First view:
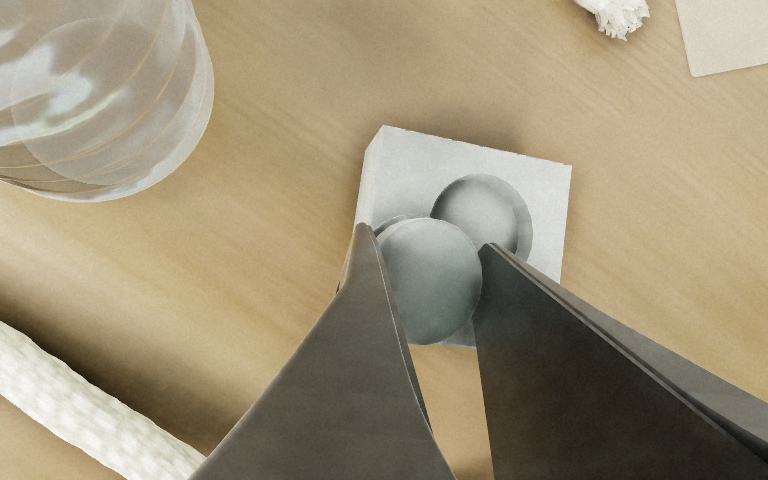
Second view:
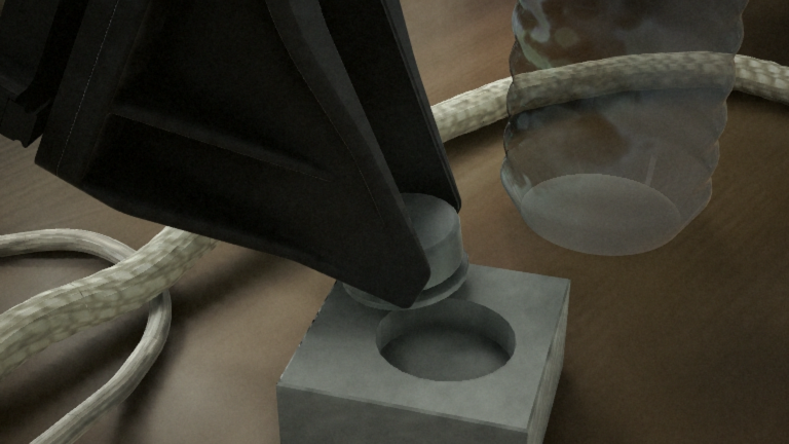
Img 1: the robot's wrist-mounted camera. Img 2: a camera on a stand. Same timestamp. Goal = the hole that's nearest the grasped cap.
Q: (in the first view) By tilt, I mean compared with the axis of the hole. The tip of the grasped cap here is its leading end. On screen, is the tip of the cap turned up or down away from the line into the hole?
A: up
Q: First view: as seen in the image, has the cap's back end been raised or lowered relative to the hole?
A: it's been lowered.
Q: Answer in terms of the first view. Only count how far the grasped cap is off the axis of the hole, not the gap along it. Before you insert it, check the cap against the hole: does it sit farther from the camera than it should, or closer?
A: Closer
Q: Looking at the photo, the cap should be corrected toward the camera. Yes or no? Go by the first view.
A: No
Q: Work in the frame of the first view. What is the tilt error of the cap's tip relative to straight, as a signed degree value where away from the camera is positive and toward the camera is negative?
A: -3°
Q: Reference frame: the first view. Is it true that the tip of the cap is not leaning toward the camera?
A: No
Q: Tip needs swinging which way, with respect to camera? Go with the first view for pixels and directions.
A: Away from the camera.
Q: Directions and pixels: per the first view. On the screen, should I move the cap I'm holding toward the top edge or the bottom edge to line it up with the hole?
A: top
